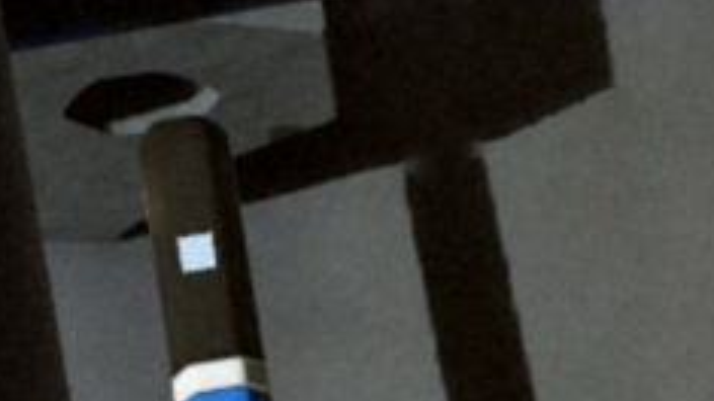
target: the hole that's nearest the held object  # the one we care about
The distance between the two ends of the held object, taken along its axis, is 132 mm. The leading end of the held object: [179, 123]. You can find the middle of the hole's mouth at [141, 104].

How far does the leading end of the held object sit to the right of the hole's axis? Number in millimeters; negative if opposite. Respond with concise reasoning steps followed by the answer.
Leading end at [179, 123], hole at [141, 104]
Gap along the axis ≈ 2.9 mm
Pushed straight in, it lands at [175, 92]
Its miss has a component of 35.9 px to the right
Scale that way ≈ 11.48 px/mm
Offset = 35.9 / 11.48 = 3.1 mm
Final answer: 3.1

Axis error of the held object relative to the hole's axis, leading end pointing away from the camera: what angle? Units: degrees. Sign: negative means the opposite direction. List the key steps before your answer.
If it were straight, the held object would be seen about 68° from end-on
It's seen about 66° from end-on
Its rear end leans 68 - 66 = 2° nearer to the camera, so its leading end points further from the camera
Final answer: 2

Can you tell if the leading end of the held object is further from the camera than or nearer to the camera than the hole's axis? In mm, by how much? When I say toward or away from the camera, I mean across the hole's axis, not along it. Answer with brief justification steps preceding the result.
Leading end at [179, 123], hole at [141, 104]
Gap along the axis ≈ 2.9 mm
Pushed straight in, it lands at [175, 92]
Its miss has a component of 7.9 px nearer to the camera
Scale that way ≈ 4.53 px/mm
Offset = 7.9 / 4.53 = 1.7 mm
Final answer: Nearer, 1.7 mm
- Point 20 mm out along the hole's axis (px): [169, 319]
